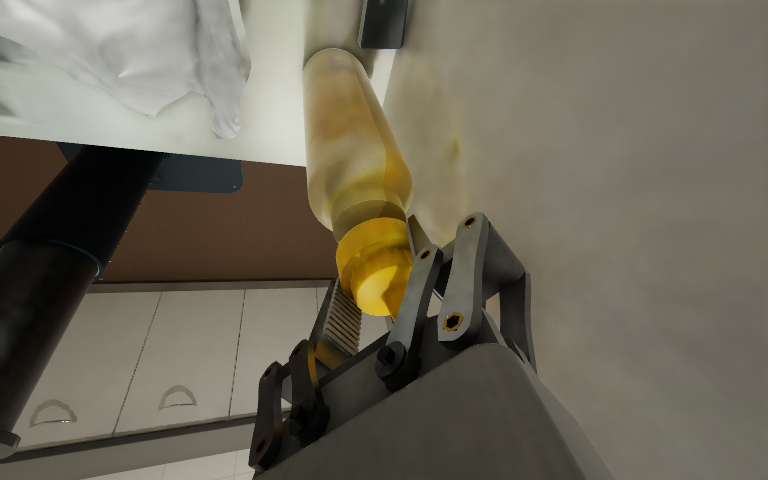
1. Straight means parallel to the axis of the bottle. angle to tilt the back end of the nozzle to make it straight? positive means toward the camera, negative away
-8.0°
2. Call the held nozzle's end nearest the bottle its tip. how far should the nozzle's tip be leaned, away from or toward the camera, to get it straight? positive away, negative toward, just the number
-8.0°
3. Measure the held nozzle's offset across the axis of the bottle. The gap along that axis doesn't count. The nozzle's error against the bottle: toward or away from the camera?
Away
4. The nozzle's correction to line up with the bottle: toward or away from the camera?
Toward
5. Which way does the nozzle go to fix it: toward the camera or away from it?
Toward the camera, 3.8 mm.
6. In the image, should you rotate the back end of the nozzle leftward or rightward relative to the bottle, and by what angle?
Leftward, 4.5°
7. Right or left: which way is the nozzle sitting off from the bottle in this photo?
right
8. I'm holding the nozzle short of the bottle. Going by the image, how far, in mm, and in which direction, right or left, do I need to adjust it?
1.2 mm, left
